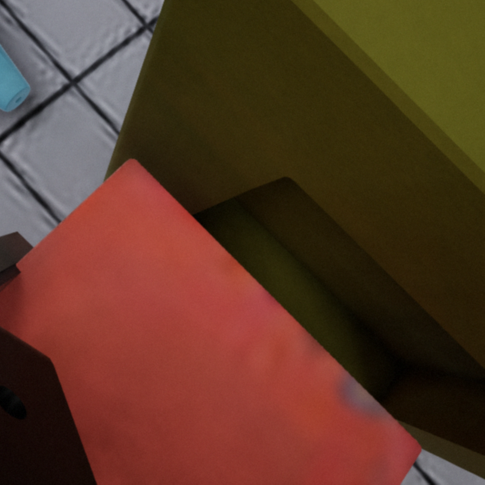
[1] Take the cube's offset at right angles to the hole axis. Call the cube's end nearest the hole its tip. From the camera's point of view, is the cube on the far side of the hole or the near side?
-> The far side

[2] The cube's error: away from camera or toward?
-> Away from the camera.

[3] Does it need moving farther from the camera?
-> No.

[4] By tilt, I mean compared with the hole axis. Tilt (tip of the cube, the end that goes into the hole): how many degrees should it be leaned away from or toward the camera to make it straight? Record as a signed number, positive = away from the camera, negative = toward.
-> -2°

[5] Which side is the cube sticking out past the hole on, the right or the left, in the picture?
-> left

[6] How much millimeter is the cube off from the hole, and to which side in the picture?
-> 23.0 mm to the left
